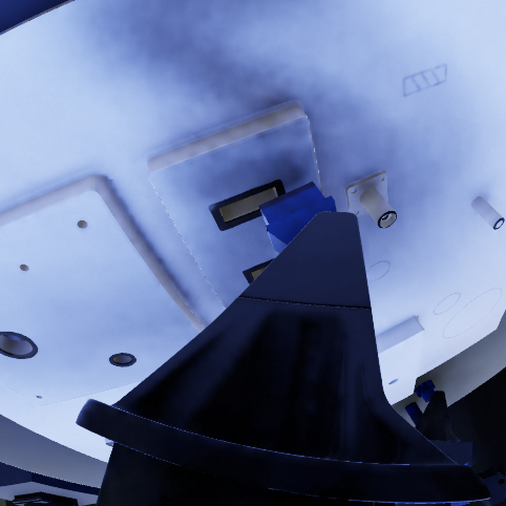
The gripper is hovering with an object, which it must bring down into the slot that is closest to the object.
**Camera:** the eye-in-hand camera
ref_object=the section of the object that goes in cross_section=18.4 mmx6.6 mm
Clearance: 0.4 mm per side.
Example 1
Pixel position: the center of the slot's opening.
(250, 205)
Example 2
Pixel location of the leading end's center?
(287, 200)
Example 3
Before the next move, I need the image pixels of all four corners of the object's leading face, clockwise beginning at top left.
(258, 205), (312, 180), (315, 194), (263, 219)
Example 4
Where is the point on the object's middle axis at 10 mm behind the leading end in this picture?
(301, 221)
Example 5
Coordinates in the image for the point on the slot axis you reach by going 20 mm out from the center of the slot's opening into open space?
(269, 249)
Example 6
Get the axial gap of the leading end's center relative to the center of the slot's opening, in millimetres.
5.7
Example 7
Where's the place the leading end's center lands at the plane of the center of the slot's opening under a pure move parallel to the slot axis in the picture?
(282, 189)
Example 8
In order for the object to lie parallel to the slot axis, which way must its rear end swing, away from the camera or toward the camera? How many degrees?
5° toward
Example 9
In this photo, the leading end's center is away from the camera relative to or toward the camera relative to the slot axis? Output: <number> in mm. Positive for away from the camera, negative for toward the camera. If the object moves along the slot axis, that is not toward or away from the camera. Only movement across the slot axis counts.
-0.4
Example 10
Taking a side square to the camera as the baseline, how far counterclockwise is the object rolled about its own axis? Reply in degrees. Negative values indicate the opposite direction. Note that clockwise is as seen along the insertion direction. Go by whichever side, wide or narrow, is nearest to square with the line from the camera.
-12
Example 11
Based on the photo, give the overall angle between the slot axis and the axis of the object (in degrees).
6
